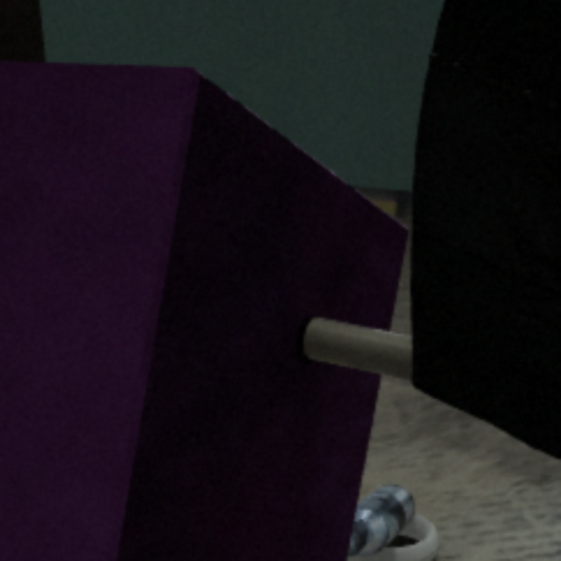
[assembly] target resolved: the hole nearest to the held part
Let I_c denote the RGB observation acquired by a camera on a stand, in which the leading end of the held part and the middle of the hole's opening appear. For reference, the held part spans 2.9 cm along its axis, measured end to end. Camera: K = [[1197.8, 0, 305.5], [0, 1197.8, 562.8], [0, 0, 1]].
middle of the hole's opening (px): [308, 341]
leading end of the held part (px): [313, 338]
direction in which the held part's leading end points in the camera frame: [-0.87, -0.25, 0.43]

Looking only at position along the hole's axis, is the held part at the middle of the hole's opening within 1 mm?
yes
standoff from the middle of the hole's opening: 0.4 mm
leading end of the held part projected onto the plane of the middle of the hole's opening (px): [310, 337]

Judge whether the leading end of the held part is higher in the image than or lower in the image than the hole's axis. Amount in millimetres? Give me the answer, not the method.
higher, 0.4 mm
